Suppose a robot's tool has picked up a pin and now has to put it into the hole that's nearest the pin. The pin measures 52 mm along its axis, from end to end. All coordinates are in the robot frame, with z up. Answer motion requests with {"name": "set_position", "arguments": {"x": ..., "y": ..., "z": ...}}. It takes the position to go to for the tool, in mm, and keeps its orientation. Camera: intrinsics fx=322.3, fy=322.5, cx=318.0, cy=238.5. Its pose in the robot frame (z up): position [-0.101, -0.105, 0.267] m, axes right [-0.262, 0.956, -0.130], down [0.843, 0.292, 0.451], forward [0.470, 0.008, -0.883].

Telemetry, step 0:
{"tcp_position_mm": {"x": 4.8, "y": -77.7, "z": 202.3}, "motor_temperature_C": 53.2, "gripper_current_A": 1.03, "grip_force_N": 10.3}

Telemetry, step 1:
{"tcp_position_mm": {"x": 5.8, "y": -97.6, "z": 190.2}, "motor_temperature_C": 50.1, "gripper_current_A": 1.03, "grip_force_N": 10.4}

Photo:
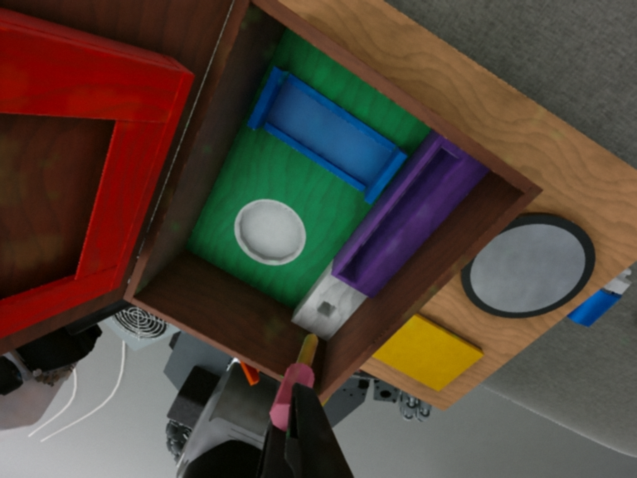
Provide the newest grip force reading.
10.4 N

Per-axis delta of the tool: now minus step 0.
{"x": 1.0, "y": -19.9, "z": -12.1}

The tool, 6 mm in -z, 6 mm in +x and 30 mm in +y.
{"name": "set_position", "arguments": {"x": 11.8, "y": -67.6, "z": 184.2}}

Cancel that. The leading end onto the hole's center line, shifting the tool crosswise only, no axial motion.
{"name": "set_position", "arguments": {"x": 5.2, "y": -93.1, "z": 190.2}}
